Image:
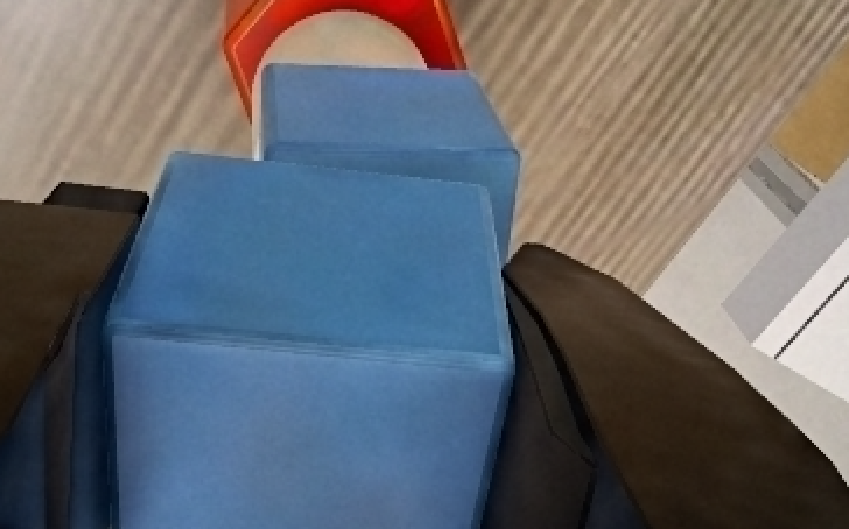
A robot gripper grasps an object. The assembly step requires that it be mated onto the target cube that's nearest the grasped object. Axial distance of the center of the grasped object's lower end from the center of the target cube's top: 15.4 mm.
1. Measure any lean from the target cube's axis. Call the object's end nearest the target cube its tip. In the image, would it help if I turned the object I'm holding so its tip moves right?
No
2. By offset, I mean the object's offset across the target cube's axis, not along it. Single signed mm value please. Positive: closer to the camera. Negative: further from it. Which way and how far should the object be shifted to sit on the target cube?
-5.8
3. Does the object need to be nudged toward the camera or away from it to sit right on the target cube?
Away from it
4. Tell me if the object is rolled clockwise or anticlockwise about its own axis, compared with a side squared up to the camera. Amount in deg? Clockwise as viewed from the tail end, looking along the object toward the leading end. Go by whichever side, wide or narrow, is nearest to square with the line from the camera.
0°
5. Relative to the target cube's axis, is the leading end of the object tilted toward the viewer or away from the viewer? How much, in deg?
Toward, 3°
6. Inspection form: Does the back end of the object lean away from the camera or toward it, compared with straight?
The back end leans 3° away from the camera.
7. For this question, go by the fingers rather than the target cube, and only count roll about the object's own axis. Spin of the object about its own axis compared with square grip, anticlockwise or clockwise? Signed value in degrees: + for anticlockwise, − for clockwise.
1
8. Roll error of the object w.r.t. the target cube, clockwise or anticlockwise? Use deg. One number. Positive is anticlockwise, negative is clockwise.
-3
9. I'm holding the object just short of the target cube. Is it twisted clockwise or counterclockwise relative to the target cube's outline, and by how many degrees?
Clockwise, 3 degrees.
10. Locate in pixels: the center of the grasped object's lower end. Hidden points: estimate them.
[317, 302]
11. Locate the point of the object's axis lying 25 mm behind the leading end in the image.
[300, 467]
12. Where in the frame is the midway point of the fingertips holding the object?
[308, 345]
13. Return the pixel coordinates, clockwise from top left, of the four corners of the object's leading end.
[166, 146], [491, 182], [444, 432], [165, 406]
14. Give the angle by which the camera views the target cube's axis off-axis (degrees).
28°
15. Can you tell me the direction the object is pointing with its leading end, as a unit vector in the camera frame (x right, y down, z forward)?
[-0.01, -0.57, 0.82]
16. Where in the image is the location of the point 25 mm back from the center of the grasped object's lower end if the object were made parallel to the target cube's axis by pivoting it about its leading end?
[334, 451]
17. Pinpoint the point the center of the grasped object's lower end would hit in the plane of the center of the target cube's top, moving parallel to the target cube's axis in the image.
[310, 235]
